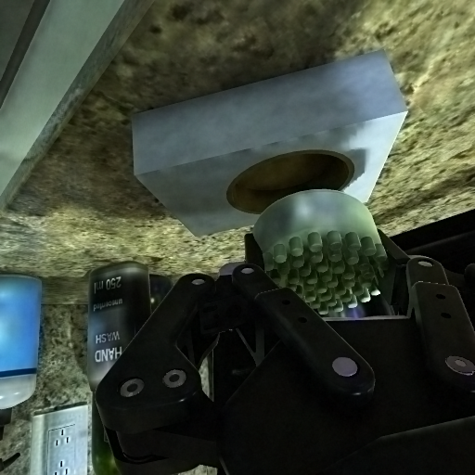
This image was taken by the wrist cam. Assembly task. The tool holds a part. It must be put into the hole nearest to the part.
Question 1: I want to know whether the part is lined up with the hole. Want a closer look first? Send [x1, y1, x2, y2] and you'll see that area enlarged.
[190, 110, 410, 330]
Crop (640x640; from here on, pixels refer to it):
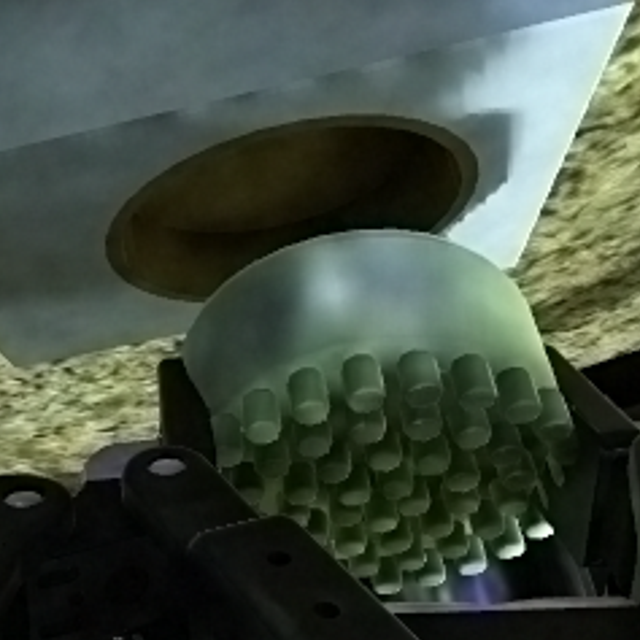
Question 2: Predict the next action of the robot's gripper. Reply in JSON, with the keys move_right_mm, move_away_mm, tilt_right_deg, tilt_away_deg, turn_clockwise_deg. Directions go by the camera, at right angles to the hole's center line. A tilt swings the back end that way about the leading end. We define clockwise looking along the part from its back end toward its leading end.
{"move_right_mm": -5.4, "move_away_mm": -5.8, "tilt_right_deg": 2, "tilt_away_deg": 20, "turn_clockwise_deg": 0}
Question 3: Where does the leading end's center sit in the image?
(346, 343)
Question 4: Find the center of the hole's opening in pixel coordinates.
(288, 225)
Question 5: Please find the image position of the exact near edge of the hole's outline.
(265, 138)
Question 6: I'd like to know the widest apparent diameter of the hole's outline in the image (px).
348 px
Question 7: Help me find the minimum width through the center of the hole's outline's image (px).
154 px
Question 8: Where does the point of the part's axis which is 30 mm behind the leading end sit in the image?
(374, 486)
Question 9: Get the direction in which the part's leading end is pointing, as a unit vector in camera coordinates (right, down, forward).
[-0.01, -0.78, 0.63]
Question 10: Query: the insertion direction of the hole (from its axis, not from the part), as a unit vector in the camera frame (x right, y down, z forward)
[-0.14, -0.93, 0.33]
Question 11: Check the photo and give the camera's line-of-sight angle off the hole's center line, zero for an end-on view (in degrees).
64 degrees
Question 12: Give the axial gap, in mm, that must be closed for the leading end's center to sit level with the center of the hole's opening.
22.8 mm
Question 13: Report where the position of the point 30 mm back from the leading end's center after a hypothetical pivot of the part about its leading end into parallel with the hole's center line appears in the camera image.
(384, 506)
